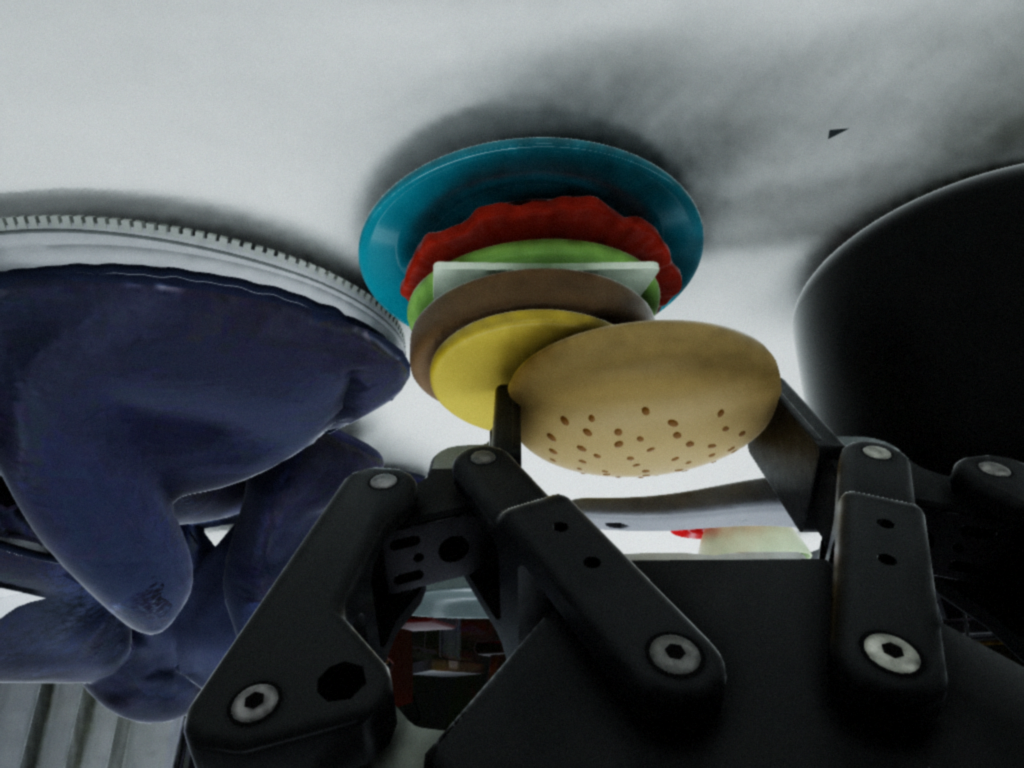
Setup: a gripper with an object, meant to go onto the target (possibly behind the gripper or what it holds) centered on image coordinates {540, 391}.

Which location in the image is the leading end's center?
[637, 384]
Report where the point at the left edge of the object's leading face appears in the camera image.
[509, 394]
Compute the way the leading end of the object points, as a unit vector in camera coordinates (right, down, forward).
[-0.02, -0.90, 0.44]
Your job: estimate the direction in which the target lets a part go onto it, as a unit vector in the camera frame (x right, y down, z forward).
[-0.03, -0.90, 0.43]
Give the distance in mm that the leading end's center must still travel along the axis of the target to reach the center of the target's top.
3.0 mm
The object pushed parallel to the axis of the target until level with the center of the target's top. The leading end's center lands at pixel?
[635, 374]
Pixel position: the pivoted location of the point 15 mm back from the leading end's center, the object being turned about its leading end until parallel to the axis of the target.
[644, 439]
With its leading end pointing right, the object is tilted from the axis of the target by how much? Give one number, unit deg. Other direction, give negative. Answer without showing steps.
1
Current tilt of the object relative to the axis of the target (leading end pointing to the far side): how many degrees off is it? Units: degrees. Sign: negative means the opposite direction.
0
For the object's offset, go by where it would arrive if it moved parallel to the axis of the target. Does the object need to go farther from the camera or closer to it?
Farther from the camera, by 5.4 mm.
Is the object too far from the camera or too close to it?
Too close to the camera, by 5.4 mm.
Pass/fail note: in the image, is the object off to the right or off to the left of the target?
Off to the right
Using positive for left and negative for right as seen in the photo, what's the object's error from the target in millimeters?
-25.4 mm
